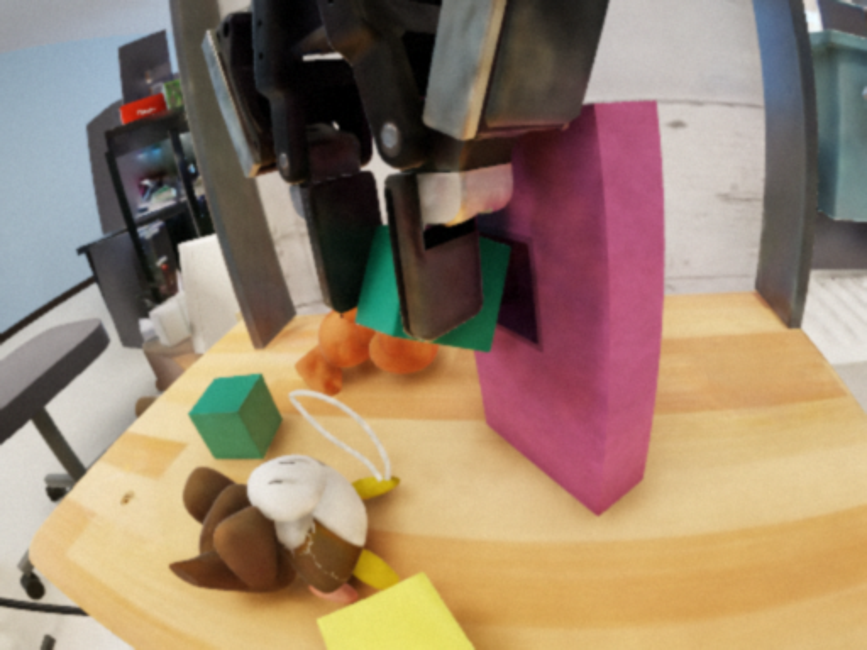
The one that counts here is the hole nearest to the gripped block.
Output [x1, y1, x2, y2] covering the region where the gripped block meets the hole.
[330, 170, 610, 450]
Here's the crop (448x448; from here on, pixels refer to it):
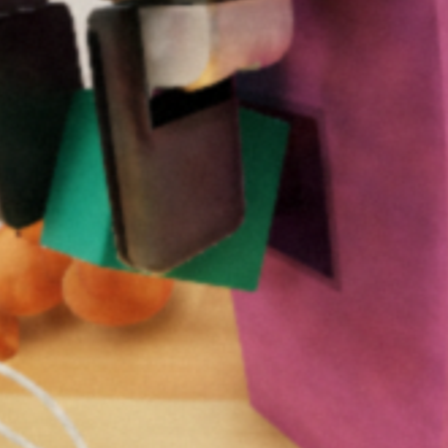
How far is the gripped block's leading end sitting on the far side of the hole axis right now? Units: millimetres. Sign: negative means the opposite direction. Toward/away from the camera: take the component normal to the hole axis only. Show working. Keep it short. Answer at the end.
Leading end at (227, 202), hole at (273, 182)
Gap along the axis ≈ 8.9 mm
Pushed straight in, it lands at (266, 186)
Its miss has a component of 7.8 px away from the camera
Scale that way ≈ 2.73 px/mm
Offset = 7.8 / 2.73 = 2.9 mm
Answer: 2.9
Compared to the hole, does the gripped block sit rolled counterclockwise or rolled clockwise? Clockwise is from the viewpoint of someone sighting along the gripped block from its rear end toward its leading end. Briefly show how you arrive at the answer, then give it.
Across its leading end, its midline runs from (211, 280) to (243, 126)
Matched to the hole, that would run from (203, 275) to (252, 127)
So it's rolled about 12° counterclockwise
Answer: counterclockwise
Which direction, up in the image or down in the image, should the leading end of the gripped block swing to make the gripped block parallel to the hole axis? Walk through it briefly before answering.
Leading end at (227, 202)
20 mm back along its center line: (131, 179)
If it were straight, that would be at (131, 242)
The difference has a component of 57.8 px up in the image
At about 5.83 px/mm, that's 57.8 / 5.83 = 9.9 mm
Its rear end leans asin(9.9 / 20) = 30° that way, so its leading end points down in the image
Answer: up
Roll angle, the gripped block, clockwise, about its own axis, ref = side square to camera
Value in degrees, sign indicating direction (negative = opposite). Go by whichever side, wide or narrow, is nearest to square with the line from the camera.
-4
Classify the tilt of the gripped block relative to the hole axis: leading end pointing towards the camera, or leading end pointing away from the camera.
away
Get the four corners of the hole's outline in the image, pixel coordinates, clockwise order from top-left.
(215, 94), (316, 118), (333, 280), (239, 231)
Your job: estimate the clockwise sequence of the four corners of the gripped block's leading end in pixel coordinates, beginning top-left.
(202, 128), (292, 123), (258, 293), (173, 269)
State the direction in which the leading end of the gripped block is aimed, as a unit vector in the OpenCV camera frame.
[0.86, 0.16, 0.48]
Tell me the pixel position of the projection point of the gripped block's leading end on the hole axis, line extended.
(233, 198)
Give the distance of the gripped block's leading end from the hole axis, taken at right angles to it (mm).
2.9
